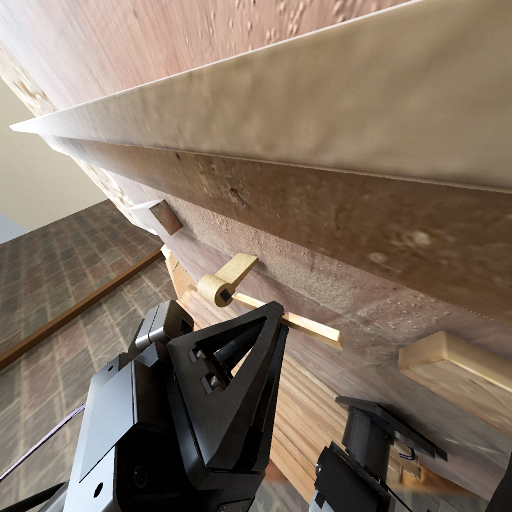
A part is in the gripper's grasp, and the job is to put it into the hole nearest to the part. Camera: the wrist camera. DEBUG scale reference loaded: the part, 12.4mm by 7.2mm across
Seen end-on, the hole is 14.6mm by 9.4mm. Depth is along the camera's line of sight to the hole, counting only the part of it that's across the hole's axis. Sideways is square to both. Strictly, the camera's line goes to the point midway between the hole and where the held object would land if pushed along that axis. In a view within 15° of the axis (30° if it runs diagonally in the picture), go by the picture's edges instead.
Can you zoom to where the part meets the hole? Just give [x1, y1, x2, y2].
[180, 240, 280, 340]
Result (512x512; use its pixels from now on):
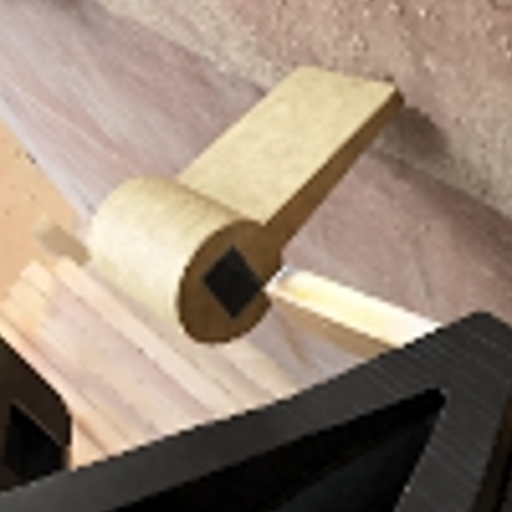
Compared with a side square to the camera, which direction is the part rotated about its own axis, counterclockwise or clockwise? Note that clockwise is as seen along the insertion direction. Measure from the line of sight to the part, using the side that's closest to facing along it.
clockwise
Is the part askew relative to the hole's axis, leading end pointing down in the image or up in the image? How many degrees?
down, 5°
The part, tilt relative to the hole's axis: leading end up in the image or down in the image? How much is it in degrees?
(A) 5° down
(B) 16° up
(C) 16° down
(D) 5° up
A
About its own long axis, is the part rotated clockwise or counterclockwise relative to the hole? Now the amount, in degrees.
Can't tell exactly from this view: somewhere between 11° clockwise and 18° counterclockwise. I'd look again from closer, or from another side.
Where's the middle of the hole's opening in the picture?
(233, 282)
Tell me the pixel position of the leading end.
(285, 294)
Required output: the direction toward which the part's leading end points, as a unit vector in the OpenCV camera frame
[-0.75, -0.09, 0.65]
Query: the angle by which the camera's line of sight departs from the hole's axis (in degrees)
43°
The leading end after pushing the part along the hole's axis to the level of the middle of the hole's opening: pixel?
(245, 271)
